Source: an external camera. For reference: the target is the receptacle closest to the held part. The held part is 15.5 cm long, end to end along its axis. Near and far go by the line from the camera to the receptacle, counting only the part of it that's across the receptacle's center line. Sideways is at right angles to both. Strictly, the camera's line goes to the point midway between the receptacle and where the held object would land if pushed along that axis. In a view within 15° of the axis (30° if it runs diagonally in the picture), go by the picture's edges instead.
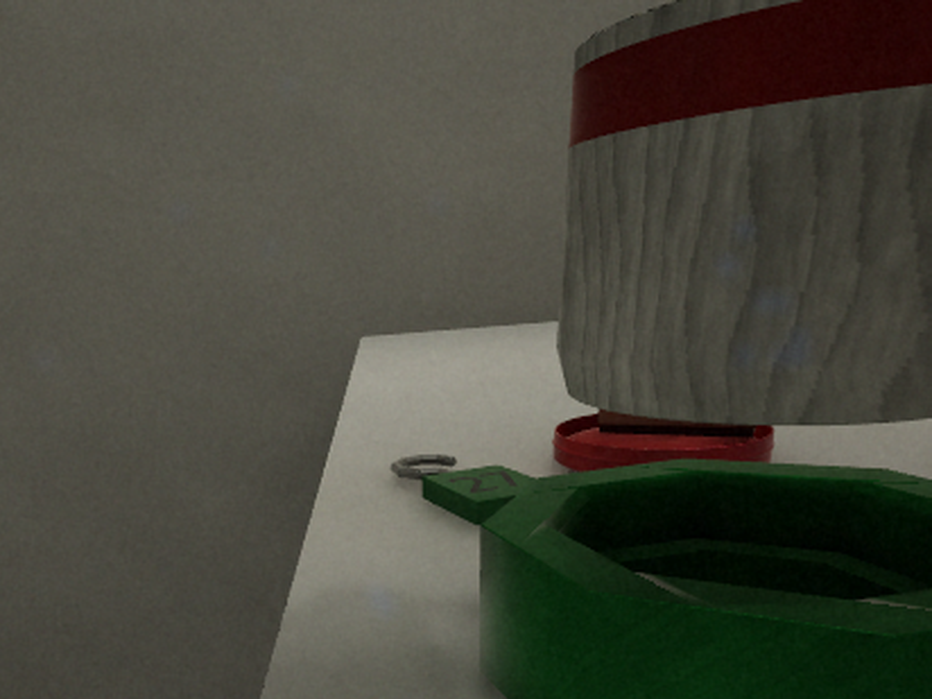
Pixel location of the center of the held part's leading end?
(755, 391)

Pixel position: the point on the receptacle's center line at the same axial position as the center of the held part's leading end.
(777, 381)

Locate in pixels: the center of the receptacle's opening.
(760, 520)

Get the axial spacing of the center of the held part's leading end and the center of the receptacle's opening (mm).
21.5

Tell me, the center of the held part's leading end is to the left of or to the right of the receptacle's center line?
left

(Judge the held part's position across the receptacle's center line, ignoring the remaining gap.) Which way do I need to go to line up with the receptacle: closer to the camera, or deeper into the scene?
Deeper into the scene.

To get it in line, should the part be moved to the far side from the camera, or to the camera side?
To the far side from the camera, 8.1 mm.

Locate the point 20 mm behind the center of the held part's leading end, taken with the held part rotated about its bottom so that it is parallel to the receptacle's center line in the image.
(773, 240)
